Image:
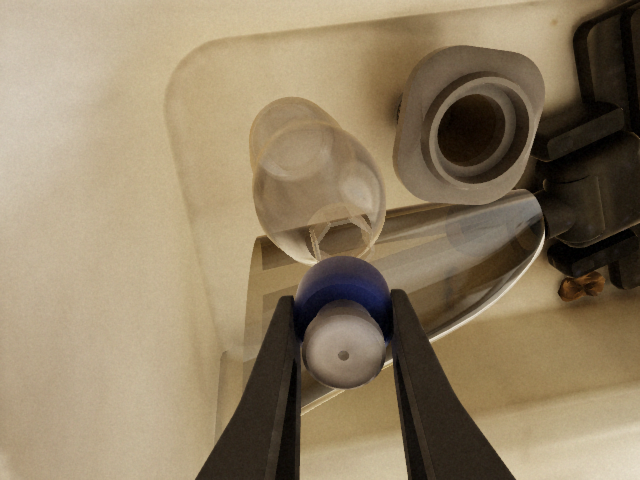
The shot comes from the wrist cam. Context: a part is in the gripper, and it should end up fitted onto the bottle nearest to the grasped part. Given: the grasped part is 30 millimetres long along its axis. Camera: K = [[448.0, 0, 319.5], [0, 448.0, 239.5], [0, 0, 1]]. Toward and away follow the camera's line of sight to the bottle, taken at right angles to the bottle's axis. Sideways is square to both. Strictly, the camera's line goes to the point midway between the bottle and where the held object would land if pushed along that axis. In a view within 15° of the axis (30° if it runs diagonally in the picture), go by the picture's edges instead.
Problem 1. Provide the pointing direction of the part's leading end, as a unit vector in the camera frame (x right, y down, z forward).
[0.04, -0.27, 0.96]

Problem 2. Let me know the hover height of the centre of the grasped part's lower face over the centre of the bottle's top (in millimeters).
26.1

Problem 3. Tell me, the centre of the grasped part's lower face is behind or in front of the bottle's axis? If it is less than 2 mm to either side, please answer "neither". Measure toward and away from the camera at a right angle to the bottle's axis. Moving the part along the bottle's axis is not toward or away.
neither

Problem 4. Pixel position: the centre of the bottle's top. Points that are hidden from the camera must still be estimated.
(345, 247)

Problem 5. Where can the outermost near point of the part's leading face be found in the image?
(325, 258)

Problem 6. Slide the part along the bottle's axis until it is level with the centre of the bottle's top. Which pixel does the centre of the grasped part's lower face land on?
(327, 260)

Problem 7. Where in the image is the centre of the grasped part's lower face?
(342, 300)

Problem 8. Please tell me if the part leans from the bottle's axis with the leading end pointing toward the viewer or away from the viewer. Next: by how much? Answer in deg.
12° away

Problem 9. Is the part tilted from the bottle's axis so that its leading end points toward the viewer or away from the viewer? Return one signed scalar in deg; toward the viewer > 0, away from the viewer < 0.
-12
